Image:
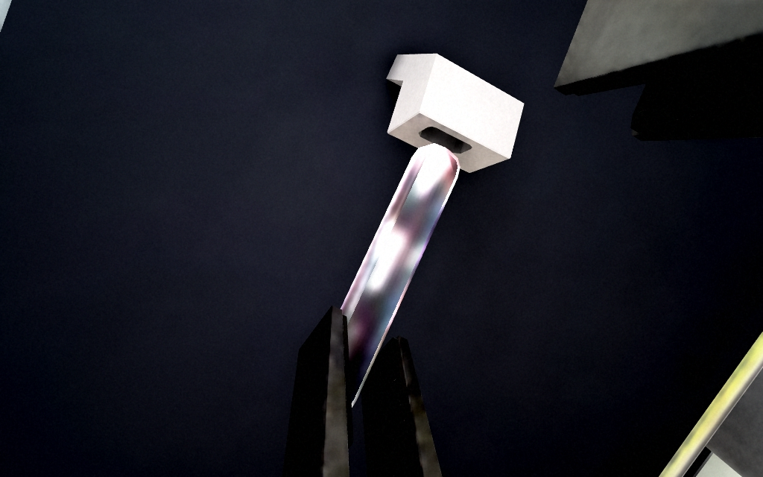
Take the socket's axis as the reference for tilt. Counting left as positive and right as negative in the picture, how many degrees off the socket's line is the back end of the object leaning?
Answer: 9°
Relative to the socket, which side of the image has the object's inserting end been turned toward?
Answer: Right
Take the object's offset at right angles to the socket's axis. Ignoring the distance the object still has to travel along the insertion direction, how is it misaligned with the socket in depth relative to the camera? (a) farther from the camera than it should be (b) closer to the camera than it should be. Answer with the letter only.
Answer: b
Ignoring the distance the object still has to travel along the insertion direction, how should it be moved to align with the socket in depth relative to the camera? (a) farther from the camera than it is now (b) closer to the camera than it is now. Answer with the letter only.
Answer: a
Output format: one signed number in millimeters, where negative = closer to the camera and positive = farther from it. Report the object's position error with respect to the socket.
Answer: -13.4
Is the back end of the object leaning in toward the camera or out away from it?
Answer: away
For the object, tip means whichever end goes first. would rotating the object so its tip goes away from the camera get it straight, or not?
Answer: yes
